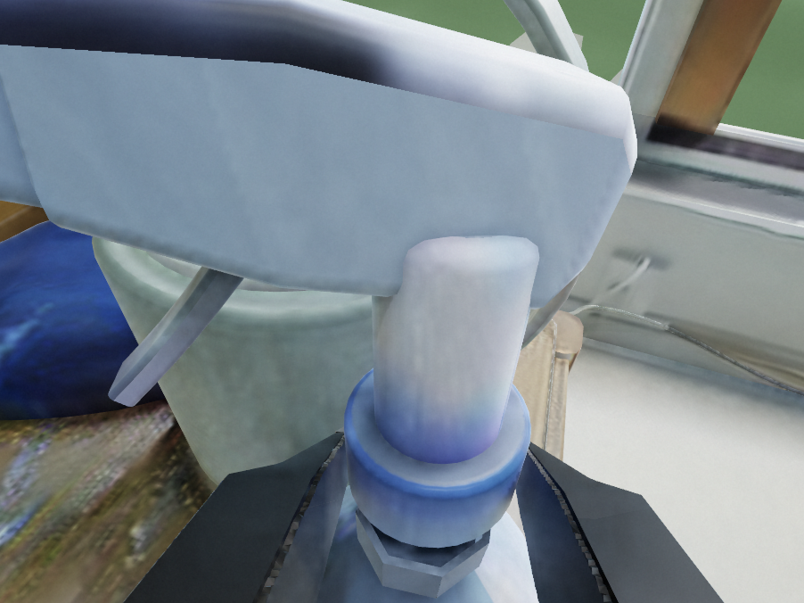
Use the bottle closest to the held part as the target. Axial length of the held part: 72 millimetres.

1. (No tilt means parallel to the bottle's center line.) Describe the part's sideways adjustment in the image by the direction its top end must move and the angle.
Right, 2°
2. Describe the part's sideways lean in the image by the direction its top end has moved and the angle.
Left, 2°
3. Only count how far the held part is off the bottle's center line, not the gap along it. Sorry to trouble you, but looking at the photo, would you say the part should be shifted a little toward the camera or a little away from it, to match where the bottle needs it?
toward
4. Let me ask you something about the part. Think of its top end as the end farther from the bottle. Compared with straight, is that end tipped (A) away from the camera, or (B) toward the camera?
A
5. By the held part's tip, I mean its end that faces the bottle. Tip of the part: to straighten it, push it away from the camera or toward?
Away
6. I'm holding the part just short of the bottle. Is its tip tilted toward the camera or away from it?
Toward the camera.
